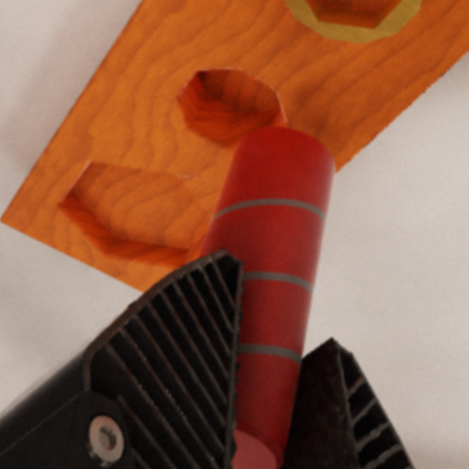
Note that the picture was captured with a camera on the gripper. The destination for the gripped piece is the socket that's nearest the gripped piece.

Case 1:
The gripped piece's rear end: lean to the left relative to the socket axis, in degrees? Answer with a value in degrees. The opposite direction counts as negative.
-0.2
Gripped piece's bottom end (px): x=285, y=160
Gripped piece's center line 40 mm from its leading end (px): x=244, y=318
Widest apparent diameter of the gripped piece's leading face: 103 px
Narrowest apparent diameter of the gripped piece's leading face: 69 px
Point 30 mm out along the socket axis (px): x=196, y=205
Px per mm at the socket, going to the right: 4.0
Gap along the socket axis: 14.1 mm
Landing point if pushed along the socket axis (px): x=296, y=119
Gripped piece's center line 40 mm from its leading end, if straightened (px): x=244, y=317
